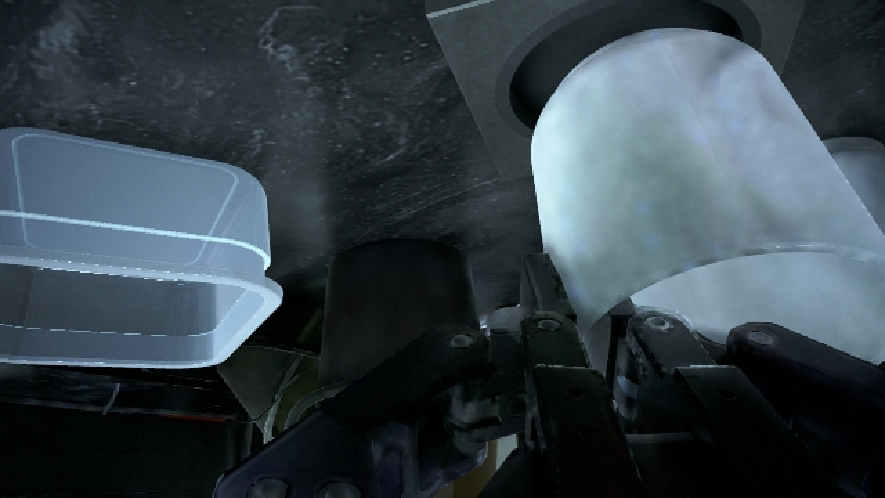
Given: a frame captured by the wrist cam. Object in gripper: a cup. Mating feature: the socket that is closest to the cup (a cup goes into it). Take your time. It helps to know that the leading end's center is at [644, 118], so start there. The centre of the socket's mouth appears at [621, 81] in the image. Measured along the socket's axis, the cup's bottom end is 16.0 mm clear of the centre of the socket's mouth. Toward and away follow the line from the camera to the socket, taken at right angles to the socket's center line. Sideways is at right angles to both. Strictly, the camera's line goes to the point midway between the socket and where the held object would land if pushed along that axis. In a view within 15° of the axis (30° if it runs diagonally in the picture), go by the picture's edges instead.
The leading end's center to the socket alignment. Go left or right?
left

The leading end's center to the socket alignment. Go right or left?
left

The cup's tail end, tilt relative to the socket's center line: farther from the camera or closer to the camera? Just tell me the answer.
closer

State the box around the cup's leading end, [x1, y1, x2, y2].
[542, 24, 751, 192]

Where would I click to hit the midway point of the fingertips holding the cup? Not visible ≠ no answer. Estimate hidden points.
[559, 287]

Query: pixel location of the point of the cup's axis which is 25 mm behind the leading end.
[662, 170]

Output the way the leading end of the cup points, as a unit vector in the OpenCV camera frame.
[-0.01, -0.76, 0.66]

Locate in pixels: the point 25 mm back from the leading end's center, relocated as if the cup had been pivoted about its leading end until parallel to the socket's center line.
[659, 186]

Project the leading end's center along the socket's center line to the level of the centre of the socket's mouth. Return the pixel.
[635, 78]
